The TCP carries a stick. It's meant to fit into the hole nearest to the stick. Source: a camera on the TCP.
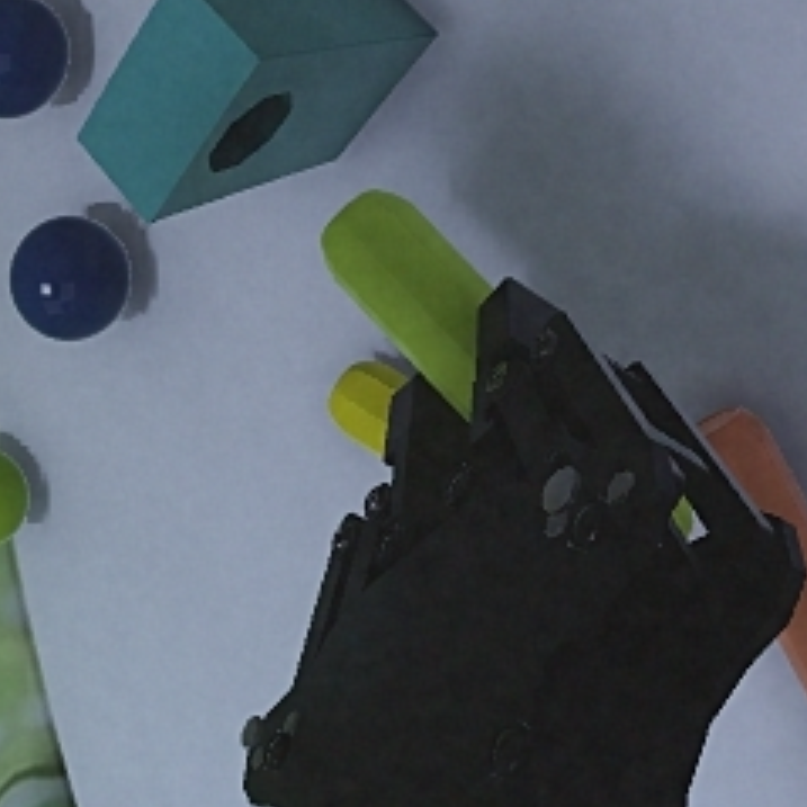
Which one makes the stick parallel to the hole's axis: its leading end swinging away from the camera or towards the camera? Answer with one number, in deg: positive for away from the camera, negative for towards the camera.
0.2
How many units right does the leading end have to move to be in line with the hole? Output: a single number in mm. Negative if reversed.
-2.8
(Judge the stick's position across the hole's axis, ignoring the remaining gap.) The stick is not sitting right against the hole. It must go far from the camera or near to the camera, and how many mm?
Near to the camera, by 3.5 mm.
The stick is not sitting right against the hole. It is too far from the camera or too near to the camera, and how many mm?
Too far from the camera, by 3.5 mm.
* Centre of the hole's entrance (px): (251, 132)
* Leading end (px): (347, 214)
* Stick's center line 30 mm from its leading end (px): (459, 333)
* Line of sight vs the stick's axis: 77.1°
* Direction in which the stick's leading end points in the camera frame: [-0.69, -0.72, 0.02]
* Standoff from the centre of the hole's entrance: 23.2 mm
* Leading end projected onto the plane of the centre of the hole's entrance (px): (266, 127)
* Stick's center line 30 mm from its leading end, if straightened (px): (458, 335)
